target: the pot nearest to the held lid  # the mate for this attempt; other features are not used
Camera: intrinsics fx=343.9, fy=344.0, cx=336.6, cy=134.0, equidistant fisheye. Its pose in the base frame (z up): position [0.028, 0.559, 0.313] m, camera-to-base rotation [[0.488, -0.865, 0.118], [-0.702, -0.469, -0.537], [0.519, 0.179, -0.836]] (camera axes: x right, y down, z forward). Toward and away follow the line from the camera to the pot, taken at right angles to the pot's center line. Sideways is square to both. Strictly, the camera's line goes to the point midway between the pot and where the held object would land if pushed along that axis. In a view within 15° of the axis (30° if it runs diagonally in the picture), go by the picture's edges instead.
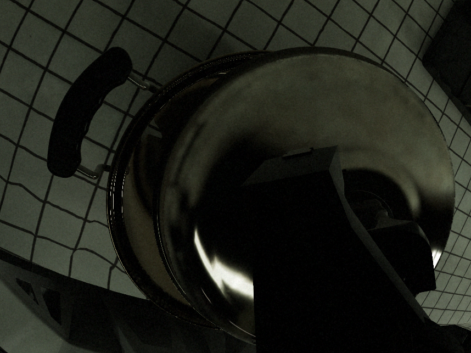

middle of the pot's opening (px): (265, 210)
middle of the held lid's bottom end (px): (321, 213)
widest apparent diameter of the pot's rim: 287 px
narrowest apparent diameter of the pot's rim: 259 px
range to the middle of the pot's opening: 25.3 cm
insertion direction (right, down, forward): [-0.52, -0.18, 0.84]
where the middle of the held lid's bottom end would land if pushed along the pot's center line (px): (298, 195)

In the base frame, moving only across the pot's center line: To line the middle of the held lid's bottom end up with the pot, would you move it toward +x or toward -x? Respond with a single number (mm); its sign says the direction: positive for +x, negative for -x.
-20.3

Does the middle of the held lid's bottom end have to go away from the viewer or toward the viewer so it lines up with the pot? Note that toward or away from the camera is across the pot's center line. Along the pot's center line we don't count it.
toward

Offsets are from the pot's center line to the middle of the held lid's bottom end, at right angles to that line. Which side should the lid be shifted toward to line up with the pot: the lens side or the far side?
the lens side

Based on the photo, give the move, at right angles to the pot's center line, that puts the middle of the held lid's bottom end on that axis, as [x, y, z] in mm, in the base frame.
[-20.3, 18.1, 0.0]

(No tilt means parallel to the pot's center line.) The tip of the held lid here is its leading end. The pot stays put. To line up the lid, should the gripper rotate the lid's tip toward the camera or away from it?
Rotate the tip 8.5° toward the camera.

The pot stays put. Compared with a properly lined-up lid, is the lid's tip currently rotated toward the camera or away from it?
The tip is rotated 8.5° away from the camera.

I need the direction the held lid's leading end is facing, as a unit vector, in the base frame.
[-0.02, -0.15, -0.99]

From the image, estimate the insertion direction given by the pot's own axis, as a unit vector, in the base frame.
[0.00, 0.00, -1.00]

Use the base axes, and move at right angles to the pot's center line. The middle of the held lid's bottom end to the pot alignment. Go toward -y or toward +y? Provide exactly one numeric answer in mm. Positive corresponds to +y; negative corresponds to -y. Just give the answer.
18.1
